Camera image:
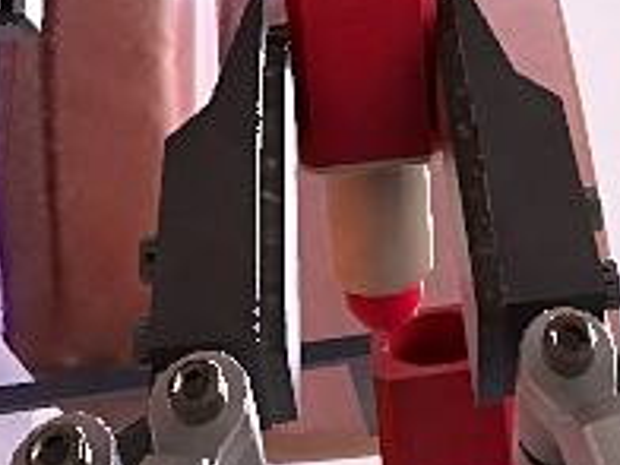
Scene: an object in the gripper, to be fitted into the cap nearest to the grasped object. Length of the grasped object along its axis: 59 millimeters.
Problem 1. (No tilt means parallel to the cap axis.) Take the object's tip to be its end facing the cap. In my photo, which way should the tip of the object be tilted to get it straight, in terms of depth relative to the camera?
Toward the camera
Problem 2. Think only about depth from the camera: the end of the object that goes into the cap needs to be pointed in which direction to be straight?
Toward the camera
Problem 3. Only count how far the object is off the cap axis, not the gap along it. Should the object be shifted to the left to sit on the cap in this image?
No
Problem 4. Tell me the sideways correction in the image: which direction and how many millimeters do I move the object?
Right, 8 mm
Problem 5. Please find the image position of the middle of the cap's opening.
(439, 337)
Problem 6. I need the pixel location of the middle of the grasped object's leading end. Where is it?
(386, 322)
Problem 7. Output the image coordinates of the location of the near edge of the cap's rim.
(443, 365)
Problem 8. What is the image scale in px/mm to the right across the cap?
6.6
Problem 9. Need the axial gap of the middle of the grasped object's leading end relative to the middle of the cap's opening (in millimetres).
3 mm
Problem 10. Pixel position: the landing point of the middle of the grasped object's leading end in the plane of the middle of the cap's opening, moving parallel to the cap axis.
(388, 343)
